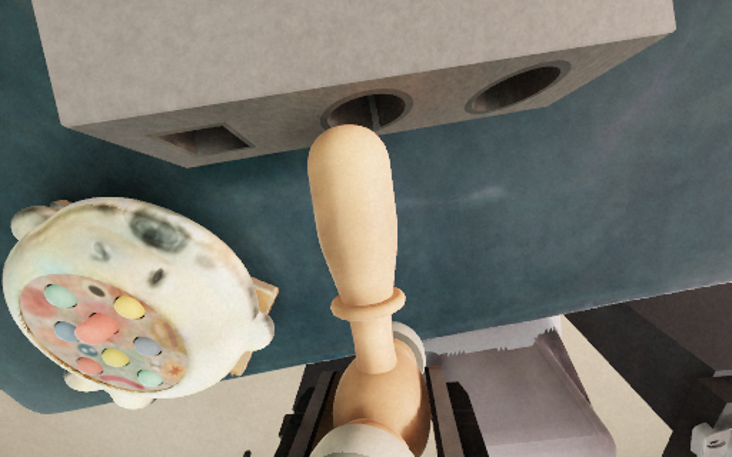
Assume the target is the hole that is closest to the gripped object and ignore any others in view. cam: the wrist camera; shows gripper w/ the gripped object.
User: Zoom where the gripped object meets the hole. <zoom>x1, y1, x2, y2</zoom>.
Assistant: <zoom>80, 67, 470, 457</zoom>
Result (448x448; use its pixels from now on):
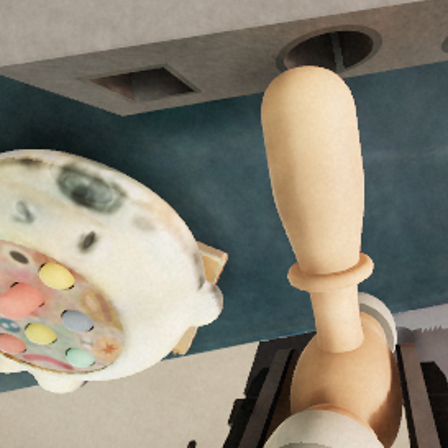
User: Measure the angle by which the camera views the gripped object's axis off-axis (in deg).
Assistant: 69.1
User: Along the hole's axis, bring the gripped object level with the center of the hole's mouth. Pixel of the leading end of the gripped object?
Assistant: [299, 53]
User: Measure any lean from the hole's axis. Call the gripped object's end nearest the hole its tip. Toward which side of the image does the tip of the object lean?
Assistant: Right
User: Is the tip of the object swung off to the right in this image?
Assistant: Yes.
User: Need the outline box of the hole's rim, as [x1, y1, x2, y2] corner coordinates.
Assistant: [284, 30, 373, 75]
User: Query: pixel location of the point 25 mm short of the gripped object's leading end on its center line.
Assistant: [313, 149]
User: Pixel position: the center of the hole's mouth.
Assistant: [328, 56]
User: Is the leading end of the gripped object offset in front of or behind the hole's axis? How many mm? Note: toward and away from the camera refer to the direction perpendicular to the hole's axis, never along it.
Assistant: 6.6 mm in front
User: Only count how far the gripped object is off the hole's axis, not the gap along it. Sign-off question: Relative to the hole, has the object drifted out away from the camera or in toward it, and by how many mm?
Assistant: In toward the camera, 6.6 mm
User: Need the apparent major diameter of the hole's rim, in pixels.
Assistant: 91
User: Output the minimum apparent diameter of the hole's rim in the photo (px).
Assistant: 40
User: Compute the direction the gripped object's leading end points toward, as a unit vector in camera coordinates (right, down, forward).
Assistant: [-0.14, -0.99, -0.04]
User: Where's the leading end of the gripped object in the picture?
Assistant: [302, 71]
